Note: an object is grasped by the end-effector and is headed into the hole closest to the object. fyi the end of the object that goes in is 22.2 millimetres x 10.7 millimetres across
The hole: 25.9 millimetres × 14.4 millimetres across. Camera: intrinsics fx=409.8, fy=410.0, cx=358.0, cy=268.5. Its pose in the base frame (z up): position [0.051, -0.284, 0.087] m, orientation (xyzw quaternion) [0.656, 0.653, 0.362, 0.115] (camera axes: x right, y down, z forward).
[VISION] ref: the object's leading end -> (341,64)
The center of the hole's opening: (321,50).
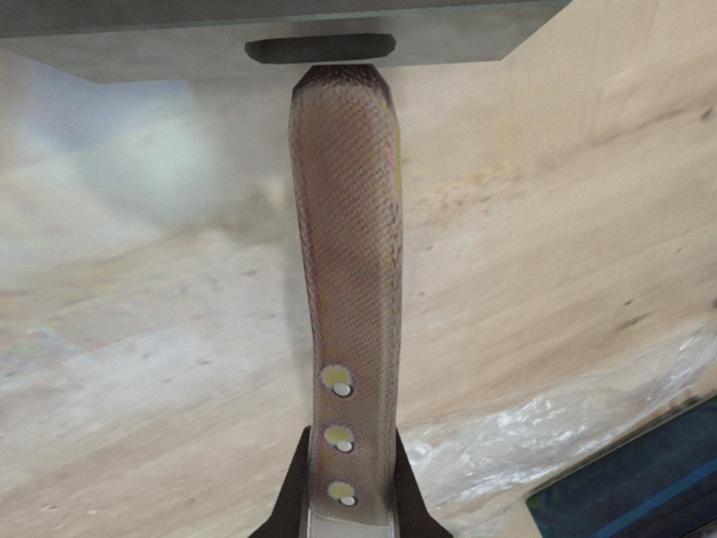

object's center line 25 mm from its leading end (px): (346,198)
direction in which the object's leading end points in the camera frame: [-0.02, -0.90, -0.43]
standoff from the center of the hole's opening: 1.9 mm
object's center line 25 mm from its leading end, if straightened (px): (349,203)
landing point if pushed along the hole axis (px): (340,53)
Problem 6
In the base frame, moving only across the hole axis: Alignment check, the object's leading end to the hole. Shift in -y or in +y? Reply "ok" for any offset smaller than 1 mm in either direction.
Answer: -y
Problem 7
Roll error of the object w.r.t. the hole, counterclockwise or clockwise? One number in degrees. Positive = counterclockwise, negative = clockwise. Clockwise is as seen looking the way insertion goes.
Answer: 12
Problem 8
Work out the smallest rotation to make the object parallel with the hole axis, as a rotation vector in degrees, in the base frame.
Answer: [1, -13, -3]
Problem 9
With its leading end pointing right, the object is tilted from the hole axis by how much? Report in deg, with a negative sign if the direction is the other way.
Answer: 1
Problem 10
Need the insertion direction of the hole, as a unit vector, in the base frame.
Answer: [-0.88, 0.00, -0.48]
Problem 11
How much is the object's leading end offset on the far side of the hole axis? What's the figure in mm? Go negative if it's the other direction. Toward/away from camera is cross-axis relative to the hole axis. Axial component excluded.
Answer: 2.2
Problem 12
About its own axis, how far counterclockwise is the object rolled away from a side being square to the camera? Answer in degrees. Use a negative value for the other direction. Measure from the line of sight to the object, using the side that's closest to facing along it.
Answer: 13
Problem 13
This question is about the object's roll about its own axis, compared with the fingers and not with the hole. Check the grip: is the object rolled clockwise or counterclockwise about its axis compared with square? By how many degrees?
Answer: 11° counterclockwise
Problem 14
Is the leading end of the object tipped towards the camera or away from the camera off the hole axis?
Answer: towards
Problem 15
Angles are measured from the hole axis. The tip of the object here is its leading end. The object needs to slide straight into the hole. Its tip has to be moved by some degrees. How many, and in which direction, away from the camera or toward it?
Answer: 14 degrees, away from the camera.
